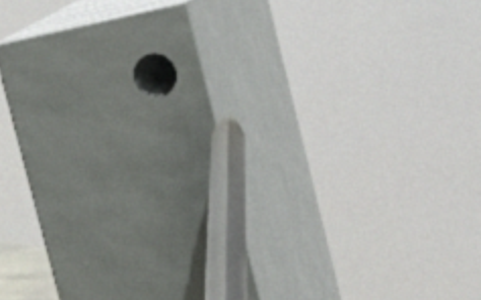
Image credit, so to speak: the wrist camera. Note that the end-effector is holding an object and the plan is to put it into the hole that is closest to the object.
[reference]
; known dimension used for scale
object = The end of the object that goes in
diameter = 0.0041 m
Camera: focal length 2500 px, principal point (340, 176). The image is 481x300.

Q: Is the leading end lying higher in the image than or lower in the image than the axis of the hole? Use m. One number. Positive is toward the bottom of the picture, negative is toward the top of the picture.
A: 0.005
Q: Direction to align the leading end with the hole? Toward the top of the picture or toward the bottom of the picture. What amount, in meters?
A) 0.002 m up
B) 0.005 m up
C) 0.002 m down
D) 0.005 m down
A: B
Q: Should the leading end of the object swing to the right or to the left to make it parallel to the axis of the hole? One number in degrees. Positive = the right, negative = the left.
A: 11
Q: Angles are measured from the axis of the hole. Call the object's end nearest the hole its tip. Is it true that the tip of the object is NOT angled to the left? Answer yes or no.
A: no
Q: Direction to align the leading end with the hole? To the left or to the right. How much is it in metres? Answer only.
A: Left, 0.009 m
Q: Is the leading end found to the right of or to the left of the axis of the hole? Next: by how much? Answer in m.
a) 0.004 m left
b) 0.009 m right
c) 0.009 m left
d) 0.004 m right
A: b
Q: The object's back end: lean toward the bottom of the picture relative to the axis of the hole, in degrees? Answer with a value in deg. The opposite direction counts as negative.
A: 8
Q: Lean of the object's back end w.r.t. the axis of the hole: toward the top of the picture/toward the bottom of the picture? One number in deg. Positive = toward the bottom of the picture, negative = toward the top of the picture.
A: 8
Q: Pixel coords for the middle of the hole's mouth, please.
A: (155, 75)
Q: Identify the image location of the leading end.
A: (228, 121)
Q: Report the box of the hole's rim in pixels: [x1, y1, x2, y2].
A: [133, 53, 176, 97]
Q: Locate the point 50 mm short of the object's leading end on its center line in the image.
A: (225, 274)
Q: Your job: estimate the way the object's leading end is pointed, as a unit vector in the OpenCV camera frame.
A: [-0.04, -0.33, 0.94]
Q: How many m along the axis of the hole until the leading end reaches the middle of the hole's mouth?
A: 0.002 m
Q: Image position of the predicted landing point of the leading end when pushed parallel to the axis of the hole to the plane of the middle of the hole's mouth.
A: (231, 118)
